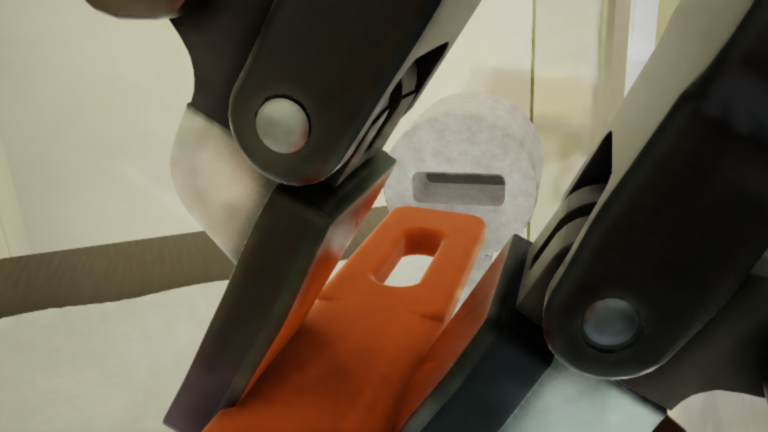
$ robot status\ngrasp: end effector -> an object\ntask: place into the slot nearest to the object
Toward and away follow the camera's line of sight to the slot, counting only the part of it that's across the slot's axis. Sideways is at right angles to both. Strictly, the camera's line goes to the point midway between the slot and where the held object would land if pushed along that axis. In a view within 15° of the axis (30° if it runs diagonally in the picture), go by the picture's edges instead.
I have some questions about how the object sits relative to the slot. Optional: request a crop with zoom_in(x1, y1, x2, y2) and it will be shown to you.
zoom_in(190, 62, 560, 432)
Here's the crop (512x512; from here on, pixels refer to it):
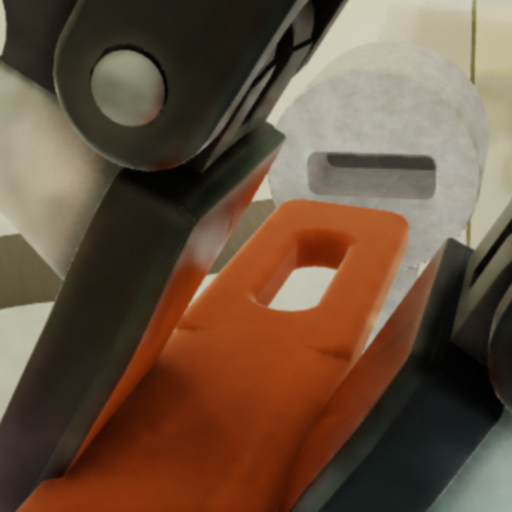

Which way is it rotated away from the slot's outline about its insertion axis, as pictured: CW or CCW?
CW

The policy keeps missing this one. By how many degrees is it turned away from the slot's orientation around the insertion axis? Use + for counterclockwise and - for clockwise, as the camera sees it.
-5°

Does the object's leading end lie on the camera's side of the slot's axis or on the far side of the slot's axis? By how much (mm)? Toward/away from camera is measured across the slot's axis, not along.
0.3 mm to the far side

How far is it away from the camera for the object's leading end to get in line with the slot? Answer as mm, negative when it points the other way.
-0.3

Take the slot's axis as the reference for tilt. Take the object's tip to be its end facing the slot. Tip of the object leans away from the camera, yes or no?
Yes

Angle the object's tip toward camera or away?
toward

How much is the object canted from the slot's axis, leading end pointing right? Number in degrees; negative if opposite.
2

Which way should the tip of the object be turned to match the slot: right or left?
Left

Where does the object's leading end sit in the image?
[346, 220]

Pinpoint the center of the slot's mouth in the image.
[370, 175]

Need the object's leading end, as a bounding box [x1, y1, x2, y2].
[287, 194, 407, 246]

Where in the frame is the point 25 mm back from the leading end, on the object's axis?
[308, 280]

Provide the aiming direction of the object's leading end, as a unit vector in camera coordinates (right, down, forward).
[0.27, -0.31, 0.91]

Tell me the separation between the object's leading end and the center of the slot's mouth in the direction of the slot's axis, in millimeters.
21.1

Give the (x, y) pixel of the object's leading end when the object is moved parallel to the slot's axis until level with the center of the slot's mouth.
[369, 176]
